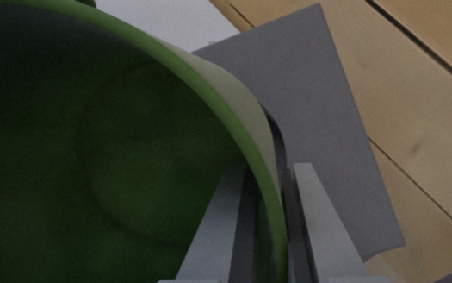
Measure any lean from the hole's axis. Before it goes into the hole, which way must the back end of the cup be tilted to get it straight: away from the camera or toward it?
The back end must be tilted 18° away from the camera.
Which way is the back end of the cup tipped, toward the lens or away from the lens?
Toward the lens
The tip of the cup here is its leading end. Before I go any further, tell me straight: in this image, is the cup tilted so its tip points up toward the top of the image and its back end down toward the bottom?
Yes
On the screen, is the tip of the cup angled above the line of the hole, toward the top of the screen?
Yes
